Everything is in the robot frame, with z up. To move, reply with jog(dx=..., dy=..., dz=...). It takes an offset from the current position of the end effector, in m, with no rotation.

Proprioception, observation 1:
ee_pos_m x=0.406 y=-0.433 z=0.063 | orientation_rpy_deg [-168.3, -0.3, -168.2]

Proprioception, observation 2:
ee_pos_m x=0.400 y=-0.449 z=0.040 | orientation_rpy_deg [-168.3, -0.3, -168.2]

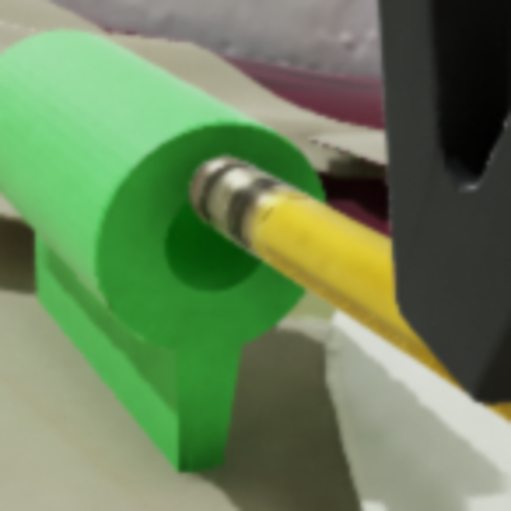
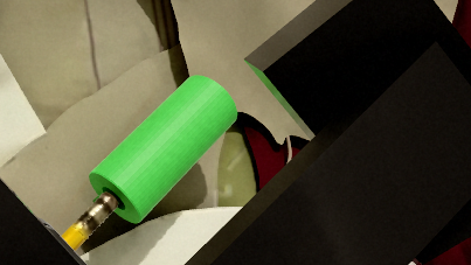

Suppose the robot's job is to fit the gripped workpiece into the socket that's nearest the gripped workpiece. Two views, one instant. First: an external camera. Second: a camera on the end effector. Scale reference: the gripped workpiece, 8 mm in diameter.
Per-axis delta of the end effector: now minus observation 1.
x=-0.006 y=-0.016 z=-0.023

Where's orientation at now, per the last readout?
[-168.3, -0.3, -168.2]

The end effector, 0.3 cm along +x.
jog(dx=0.003, dy=0.000, dz=0.000)
